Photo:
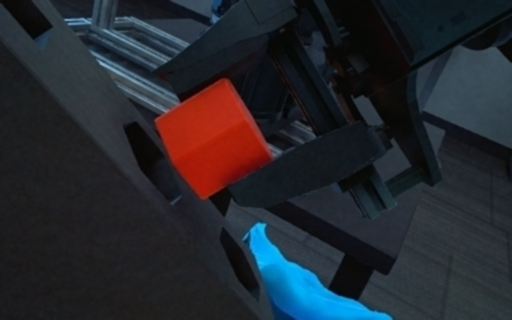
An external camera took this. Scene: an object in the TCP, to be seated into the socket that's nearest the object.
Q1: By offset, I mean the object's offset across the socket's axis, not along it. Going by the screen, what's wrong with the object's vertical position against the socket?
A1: It's low
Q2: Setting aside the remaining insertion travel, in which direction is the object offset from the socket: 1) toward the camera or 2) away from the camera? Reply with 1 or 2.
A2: 1
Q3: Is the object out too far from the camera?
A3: No
